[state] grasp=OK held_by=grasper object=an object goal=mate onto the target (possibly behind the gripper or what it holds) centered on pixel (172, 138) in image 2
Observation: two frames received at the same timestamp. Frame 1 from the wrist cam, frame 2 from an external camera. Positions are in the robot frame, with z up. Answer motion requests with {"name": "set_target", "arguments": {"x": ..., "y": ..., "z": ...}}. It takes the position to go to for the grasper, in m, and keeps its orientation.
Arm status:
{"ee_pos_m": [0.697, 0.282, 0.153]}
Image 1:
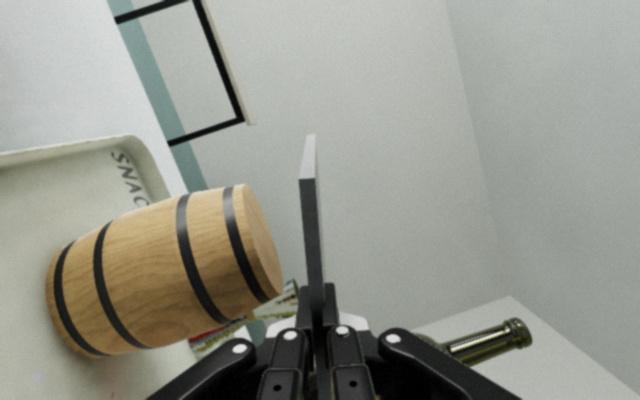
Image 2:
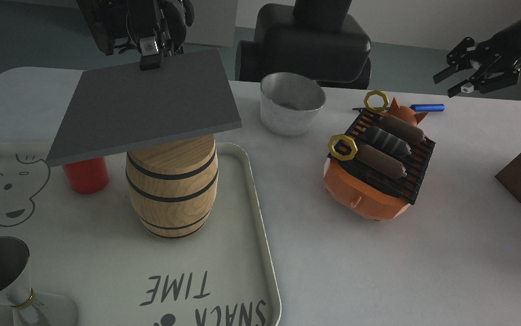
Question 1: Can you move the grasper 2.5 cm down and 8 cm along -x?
{"name": "set_target", "arguments": {"x": 0.617, "y": 0.282, "z": 0.128}}
